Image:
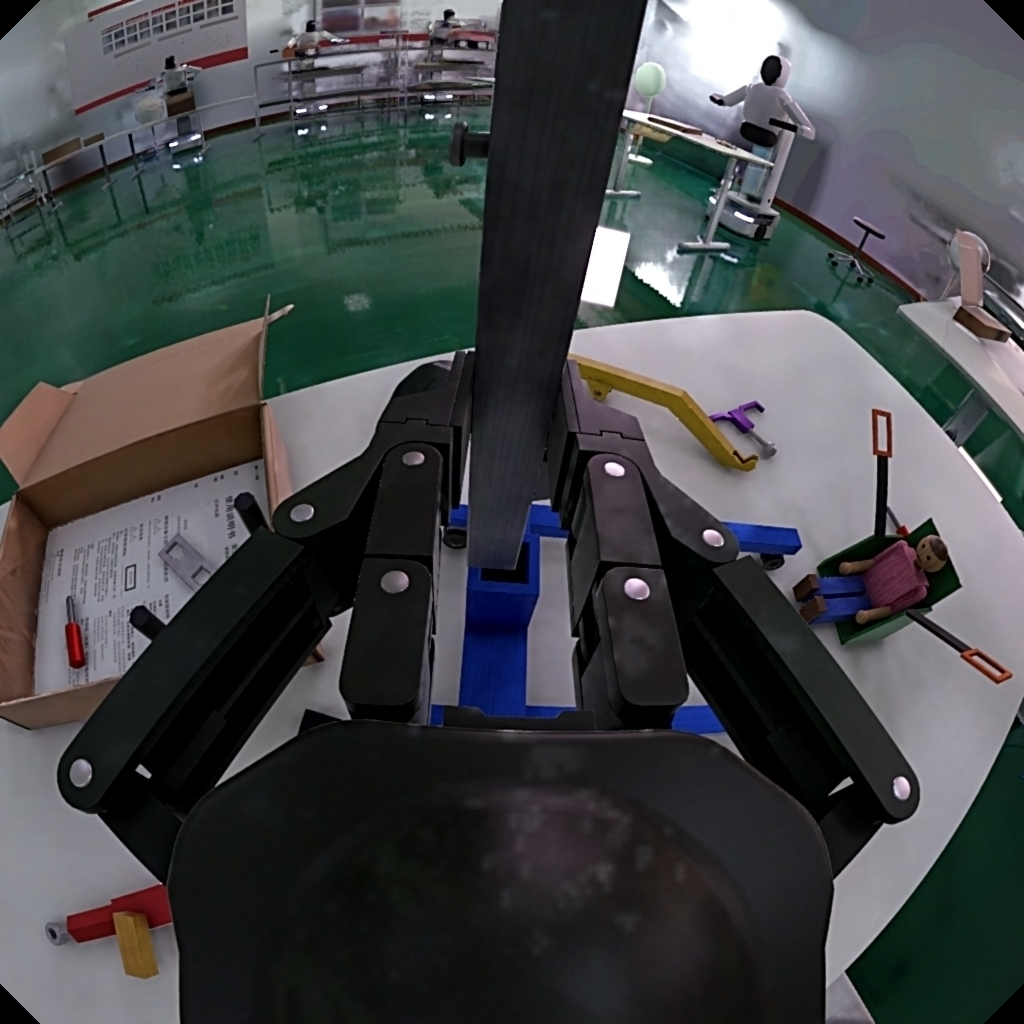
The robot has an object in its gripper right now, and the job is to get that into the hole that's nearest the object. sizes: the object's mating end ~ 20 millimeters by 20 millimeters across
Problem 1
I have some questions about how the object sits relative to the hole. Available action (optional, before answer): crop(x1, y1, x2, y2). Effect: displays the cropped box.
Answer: crop(380, 430, 600, 650)
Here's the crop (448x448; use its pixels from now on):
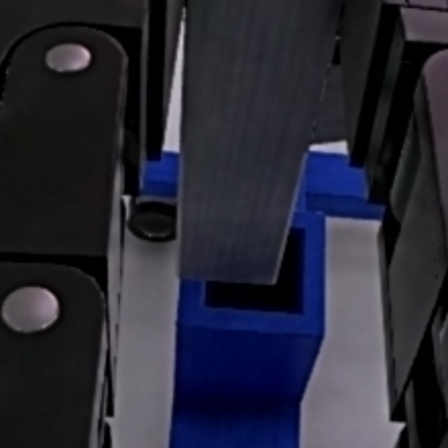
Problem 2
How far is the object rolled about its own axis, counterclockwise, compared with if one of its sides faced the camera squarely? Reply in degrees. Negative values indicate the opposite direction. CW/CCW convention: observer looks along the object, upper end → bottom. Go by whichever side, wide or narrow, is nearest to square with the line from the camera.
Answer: 4.1
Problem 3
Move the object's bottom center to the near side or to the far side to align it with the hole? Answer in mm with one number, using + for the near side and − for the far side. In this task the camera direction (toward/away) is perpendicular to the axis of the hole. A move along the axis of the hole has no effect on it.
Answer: -4.9
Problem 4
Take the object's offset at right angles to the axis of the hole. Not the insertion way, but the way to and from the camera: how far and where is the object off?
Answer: 4.9 mm too close to the camera
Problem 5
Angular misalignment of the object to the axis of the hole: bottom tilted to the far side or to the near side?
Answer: Far side
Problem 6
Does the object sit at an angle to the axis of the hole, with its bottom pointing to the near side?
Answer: No
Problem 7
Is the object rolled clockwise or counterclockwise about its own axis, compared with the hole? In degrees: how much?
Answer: Counterclockwise, 1.1°
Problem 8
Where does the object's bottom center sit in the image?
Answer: (227, 239)
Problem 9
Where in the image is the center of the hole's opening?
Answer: (253, 266)
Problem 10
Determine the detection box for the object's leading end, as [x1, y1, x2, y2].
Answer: [175, 193, 277, 287]
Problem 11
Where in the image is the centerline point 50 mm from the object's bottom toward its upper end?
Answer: (246, 96)
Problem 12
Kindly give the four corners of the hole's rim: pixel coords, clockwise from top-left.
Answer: (209, 222), (302, 230), (300, 313), (202, 305)
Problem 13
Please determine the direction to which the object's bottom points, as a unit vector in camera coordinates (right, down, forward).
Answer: [-0.10, 0.52, 0.85]
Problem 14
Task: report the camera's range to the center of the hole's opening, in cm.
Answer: 21.6 cm
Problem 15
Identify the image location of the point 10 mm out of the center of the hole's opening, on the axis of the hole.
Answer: (258, 243)
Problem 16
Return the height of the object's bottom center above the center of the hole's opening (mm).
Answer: 17.9 mm
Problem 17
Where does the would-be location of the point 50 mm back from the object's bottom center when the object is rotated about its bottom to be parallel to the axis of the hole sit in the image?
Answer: (248, 78)
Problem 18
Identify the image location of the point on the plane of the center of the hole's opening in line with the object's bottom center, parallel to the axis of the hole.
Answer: (222, 281)
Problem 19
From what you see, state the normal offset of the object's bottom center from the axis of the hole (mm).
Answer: 8.0 mm
